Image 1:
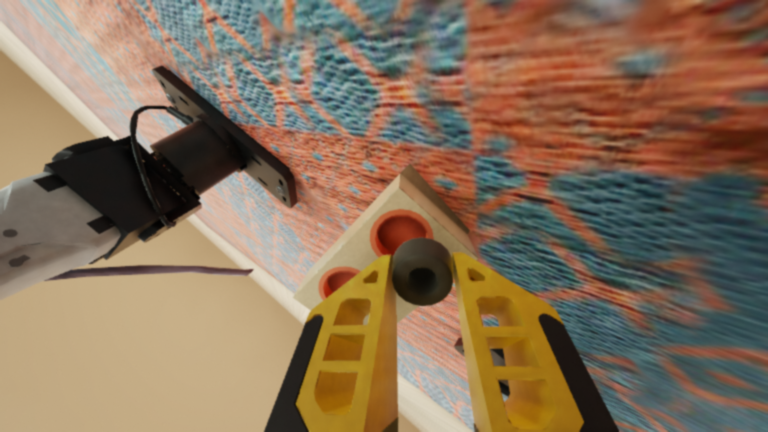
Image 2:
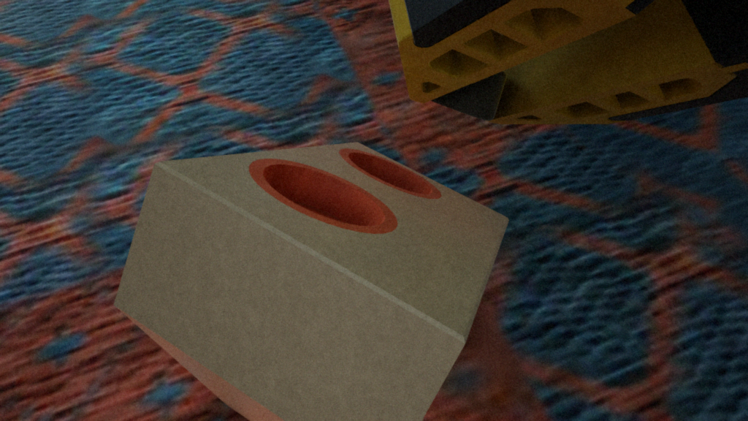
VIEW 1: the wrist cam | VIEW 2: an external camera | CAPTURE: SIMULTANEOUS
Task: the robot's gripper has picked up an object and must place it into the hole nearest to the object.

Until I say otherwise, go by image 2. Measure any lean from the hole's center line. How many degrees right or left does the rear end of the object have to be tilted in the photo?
3.7° right.

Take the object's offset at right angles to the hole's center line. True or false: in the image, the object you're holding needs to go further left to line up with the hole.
True

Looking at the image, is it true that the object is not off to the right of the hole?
No

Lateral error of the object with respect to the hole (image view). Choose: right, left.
Right

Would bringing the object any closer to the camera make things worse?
No

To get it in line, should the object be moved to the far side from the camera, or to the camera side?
To the camera side, 5.2 mm.

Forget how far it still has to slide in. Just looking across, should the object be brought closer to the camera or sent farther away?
closer
